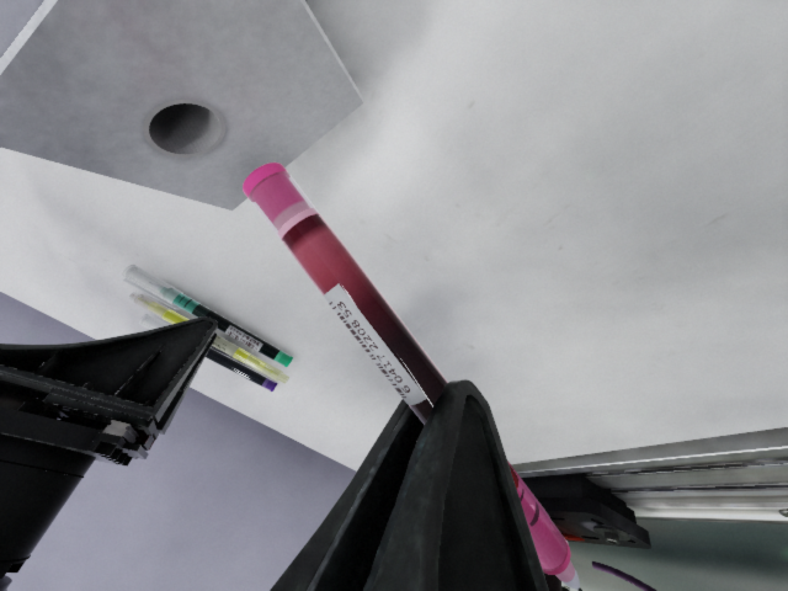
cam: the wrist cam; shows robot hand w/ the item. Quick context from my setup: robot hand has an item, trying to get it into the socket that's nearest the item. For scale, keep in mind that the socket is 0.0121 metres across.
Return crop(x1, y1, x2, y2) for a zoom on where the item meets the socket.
crop(120, 60, 400, 340)
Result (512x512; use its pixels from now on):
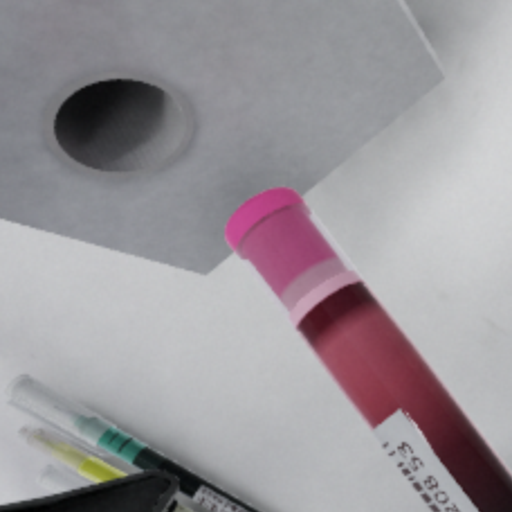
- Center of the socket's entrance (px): [124, 129]
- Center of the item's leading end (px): [260, 213]
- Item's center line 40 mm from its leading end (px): [473, 491]
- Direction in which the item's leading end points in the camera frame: [-0.60, -0.79, -0.11]
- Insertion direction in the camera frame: [-0.51, -0.86, 0.07]
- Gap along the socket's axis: 1.11 cm
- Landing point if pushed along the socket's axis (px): [213, 132]

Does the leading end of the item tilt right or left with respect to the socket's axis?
Left

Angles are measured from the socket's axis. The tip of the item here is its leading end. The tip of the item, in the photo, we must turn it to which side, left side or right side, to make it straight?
right

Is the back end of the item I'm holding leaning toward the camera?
No.

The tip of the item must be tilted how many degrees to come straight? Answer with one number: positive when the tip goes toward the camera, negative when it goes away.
-8°

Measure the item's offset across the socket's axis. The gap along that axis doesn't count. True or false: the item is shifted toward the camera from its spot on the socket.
False
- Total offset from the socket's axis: 0.92 cm
